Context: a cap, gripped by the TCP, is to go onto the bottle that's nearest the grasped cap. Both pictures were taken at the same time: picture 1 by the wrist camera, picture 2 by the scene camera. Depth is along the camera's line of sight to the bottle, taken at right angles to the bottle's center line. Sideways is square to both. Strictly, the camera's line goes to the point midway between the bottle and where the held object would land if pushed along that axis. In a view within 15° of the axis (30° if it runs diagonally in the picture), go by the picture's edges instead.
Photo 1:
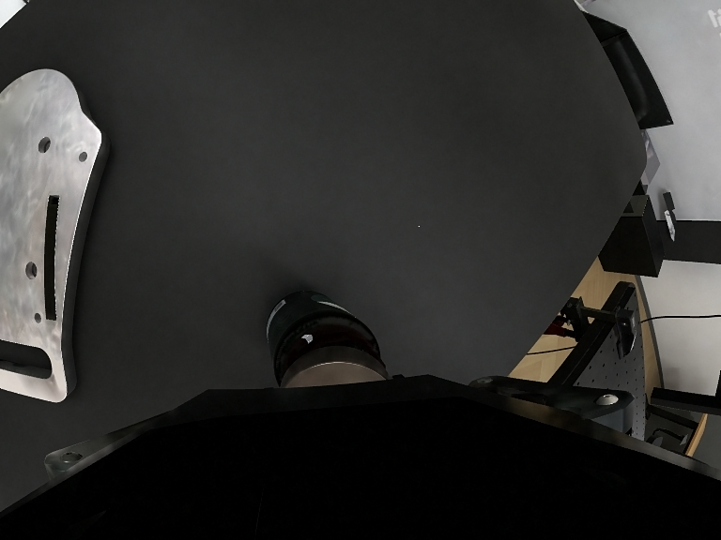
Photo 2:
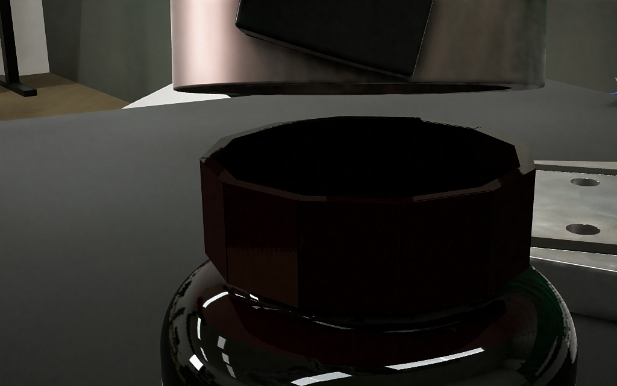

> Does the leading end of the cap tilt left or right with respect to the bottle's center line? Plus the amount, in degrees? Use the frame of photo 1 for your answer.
12° right
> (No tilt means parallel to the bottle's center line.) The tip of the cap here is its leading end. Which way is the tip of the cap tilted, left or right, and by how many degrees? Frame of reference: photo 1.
Right, 12 degrees
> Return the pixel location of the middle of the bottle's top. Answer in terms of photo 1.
[342, 385]
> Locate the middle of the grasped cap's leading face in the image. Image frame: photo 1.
[336, 397]
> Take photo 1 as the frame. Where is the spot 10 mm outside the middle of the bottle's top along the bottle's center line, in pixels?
[348, 393]
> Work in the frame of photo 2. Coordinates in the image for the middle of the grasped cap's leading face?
[356, 90]
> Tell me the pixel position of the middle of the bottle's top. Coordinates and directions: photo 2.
[366, 151]
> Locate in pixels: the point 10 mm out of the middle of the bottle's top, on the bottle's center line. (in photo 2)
[367, 83]
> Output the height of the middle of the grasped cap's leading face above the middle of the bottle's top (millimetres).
7.9
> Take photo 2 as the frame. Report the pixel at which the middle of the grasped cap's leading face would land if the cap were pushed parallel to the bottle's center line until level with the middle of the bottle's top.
[356, 141]
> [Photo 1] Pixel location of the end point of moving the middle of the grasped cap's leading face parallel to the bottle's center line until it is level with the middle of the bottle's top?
[332, 390]
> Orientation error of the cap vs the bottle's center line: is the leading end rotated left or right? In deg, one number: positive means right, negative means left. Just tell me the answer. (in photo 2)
0
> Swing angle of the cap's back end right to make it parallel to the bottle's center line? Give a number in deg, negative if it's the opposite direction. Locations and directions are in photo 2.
0
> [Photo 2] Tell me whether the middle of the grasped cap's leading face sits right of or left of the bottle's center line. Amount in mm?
1.5 mm left
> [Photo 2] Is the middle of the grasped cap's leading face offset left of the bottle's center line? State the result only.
yes
